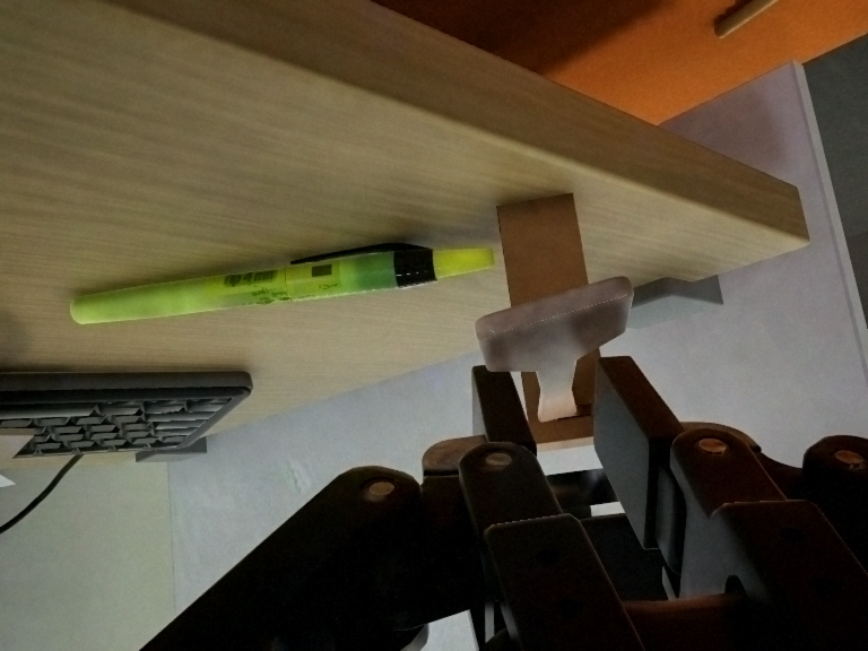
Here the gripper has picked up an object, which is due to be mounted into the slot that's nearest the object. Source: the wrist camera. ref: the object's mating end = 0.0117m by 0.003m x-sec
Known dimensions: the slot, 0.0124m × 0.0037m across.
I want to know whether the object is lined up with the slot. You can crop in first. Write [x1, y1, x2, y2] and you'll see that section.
[480, 330, 620, 470]
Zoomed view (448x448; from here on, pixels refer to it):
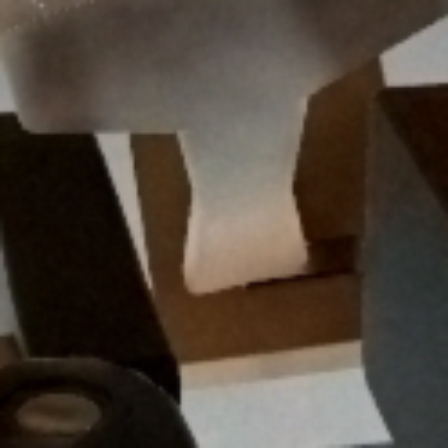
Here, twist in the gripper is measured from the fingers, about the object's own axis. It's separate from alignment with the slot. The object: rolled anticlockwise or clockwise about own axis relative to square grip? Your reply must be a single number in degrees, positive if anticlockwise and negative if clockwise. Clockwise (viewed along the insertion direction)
+11
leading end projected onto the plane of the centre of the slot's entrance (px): (246, 269)
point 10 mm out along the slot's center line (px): (298, 250)
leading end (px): (245, 267)
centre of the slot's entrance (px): (299, 261)
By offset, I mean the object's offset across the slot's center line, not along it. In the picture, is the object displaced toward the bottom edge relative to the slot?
Yes
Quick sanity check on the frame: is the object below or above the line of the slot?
Below
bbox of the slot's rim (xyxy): [234, 234, 365, 287]
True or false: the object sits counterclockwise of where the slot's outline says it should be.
True.
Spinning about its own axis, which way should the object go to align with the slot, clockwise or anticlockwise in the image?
It should go clockwise.
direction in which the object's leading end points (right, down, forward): [0.15, 0.20, 0.97]
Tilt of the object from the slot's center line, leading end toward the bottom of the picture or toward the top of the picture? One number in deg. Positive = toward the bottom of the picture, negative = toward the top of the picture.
0
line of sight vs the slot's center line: 6°
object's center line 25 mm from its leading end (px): (244, 238)
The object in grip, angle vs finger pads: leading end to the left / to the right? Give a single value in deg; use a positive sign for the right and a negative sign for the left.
+10
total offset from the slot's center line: 5 mm
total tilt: 1°
